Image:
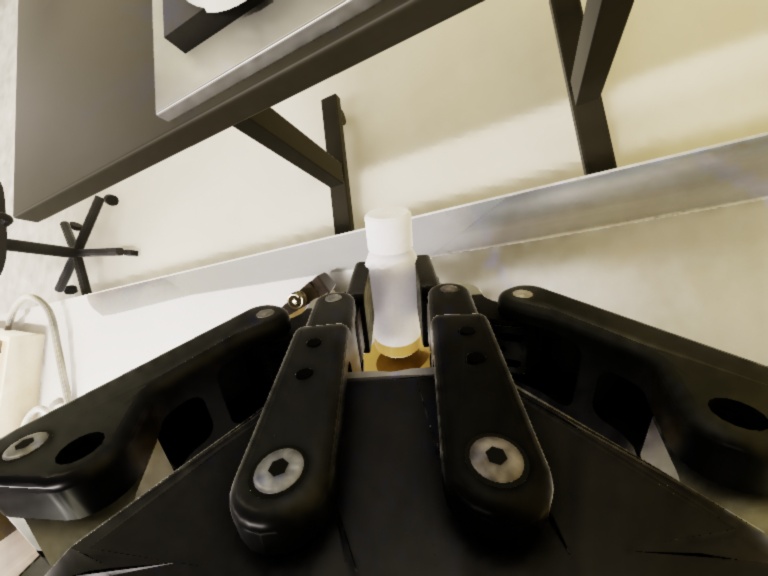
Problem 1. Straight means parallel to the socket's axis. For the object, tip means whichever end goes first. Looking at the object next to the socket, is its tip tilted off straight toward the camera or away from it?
Its tip is tilted off away from the camera.
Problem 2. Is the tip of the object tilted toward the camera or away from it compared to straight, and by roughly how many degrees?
Away from the camera, 7°
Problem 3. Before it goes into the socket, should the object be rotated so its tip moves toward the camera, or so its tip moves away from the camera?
It should be rotated so its tip moves toward the camera.
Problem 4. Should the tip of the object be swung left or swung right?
It should be swung right.
